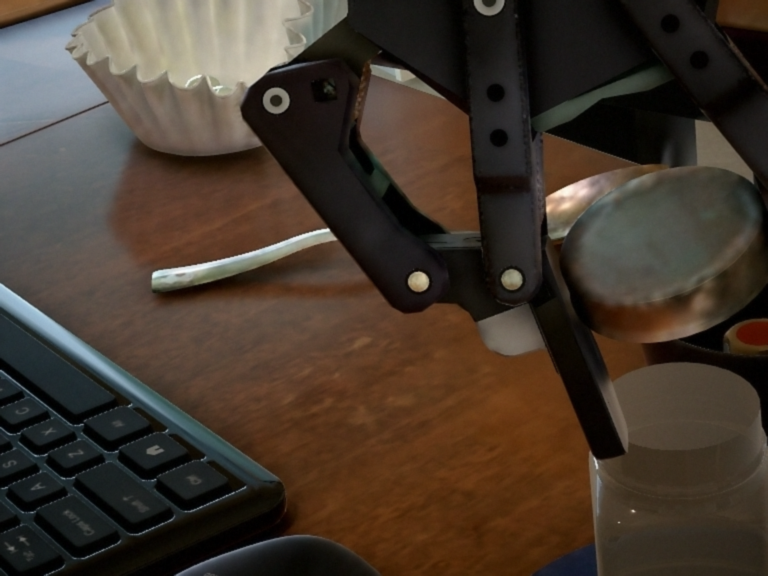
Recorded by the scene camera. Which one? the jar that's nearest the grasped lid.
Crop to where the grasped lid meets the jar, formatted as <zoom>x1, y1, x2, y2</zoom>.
<zoom>348, 156, 768, 576</zoom>
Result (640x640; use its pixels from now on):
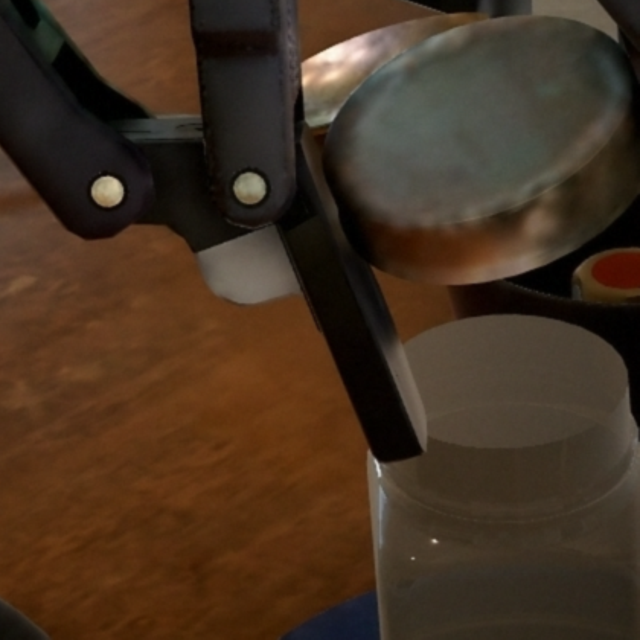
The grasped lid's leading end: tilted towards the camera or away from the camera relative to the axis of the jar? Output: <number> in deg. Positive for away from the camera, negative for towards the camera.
10
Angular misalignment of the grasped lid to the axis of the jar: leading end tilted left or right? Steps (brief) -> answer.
Leading end at x=497, y=173
10 mm back along its center line: x=476, y=118
If it were straight, that would be at x=493, y=109
The difference has a component of 17.8 px left
At about 7.43 px/mm, that's 17.8 / 7.43 = 2.4 mm
Its top leans asin(2.4 / 10) = 14° that way, so its leading end points right
Answer: right
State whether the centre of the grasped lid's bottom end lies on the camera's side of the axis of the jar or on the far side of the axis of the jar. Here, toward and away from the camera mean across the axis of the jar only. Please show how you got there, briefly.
Leading end at x=497, y=173, jar at x=502, y=377
Gap along the axis ≈ 39.3 mm
Pushed straight on, it lands at x=510, y=410
Its miss has a component of 32.8 px towards the camera
Scale that way ≈ 3.78 px/mm
Offset = 32.8 / 3.78 = 8.7 mm
Answer: camera's side
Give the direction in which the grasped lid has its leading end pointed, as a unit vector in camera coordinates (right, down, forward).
[0.38, 0.74, 0.56]
